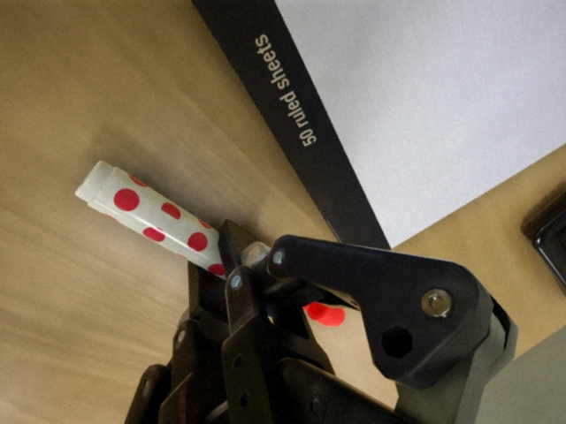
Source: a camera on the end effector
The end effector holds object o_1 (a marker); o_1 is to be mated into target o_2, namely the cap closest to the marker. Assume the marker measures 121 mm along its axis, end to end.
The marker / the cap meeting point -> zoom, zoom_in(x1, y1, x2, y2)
zoom_in(260, 270, 360, 370)
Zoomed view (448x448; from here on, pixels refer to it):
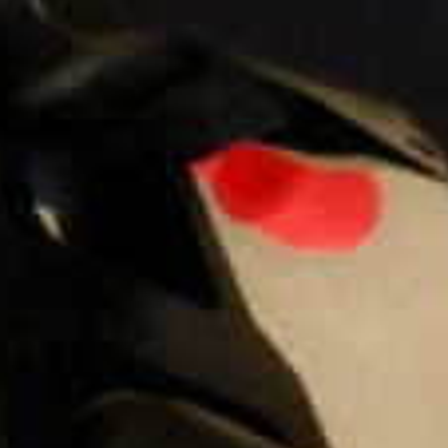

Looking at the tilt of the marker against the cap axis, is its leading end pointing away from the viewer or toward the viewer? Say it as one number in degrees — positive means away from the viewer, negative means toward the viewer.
1

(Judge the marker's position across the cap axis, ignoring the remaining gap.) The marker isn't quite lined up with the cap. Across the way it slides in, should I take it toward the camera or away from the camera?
away

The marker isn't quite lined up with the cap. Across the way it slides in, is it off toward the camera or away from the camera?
toward

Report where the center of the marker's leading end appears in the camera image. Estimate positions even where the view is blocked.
[203, 160]

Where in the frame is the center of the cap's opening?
[260, 156]

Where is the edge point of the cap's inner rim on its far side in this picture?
[228, 137]

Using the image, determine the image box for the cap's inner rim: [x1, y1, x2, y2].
[220, 107, 301, 206]

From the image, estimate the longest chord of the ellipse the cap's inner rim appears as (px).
104 px

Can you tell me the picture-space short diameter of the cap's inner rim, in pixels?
74 px

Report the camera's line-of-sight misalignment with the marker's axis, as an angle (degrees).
46 degrees

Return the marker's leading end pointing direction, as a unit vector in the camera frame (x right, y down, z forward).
[0.67, 0.53, 0.51]

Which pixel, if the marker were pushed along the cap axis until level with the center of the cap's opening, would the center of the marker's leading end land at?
[263, 195]
